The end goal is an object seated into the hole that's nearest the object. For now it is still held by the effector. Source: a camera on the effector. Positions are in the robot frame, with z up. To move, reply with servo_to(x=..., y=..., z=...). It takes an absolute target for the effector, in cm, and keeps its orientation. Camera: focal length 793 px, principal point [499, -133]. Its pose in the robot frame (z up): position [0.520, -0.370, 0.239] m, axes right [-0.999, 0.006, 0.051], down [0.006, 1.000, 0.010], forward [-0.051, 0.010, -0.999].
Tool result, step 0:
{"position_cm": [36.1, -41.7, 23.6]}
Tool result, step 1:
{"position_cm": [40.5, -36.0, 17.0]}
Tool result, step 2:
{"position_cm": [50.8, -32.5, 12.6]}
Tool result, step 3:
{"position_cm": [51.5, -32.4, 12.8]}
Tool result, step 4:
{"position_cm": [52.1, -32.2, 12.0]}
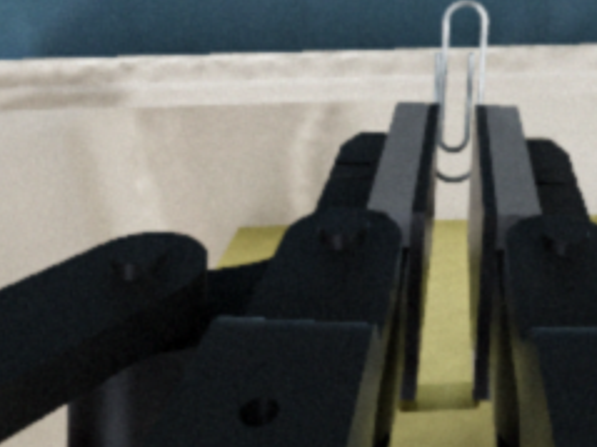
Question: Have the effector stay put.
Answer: servo_to(x=52.1, y=-32.2, z=12.0)
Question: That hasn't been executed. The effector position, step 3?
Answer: [51.5, -32.4, 12.8]
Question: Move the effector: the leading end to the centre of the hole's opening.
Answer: servo_to(x=52.4, y=-28.8, z=12.0)
